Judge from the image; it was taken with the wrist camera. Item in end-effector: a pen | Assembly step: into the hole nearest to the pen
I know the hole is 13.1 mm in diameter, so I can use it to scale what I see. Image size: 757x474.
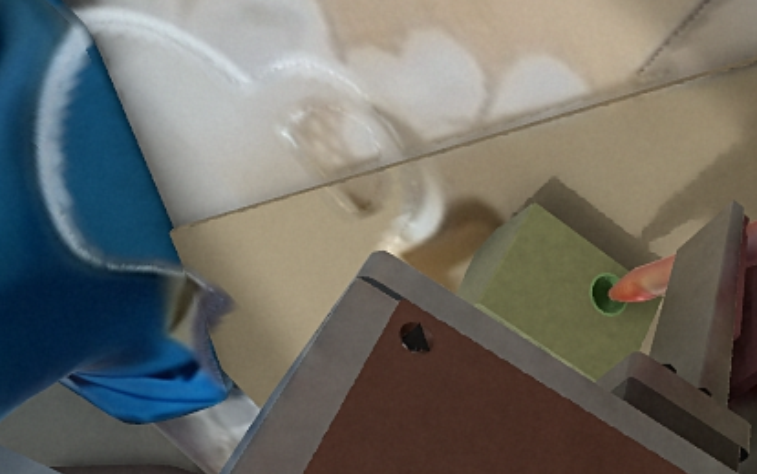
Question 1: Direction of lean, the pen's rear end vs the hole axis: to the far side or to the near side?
near side
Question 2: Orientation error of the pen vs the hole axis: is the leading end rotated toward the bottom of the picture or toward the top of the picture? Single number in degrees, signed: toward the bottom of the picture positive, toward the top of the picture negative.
-1
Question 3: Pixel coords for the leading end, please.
(614, 294)
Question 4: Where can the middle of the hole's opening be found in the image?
(609, 294)
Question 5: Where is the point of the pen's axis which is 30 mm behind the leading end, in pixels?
(658, 278)
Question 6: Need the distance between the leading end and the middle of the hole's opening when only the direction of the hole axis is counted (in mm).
4 mm
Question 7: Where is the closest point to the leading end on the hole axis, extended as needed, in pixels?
(615, 291)
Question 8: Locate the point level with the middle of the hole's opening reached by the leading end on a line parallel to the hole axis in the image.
(607, 296)
